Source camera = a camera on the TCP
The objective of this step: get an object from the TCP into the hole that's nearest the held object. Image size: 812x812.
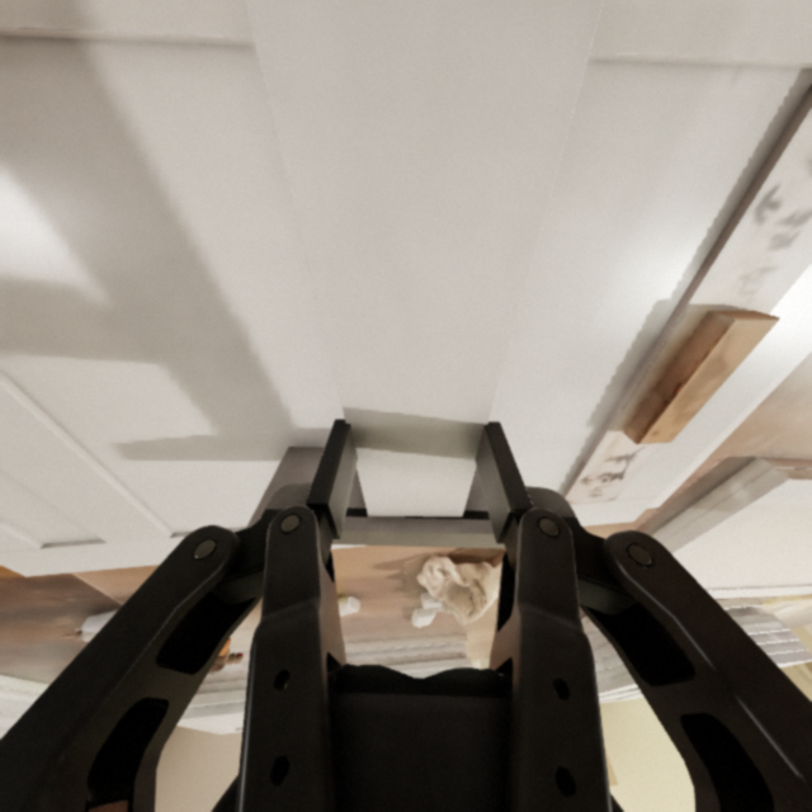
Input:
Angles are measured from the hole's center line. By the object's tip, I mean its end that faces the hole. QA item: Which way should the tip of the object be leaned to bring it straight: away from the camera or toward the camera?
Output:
The tip should be leaned 5° toward the camera.
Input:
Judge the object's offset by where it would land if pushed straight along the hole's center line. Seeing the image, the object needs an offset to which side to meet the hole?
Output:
The right
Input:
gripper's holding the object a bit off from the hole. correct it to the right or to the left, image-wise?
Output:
to the right
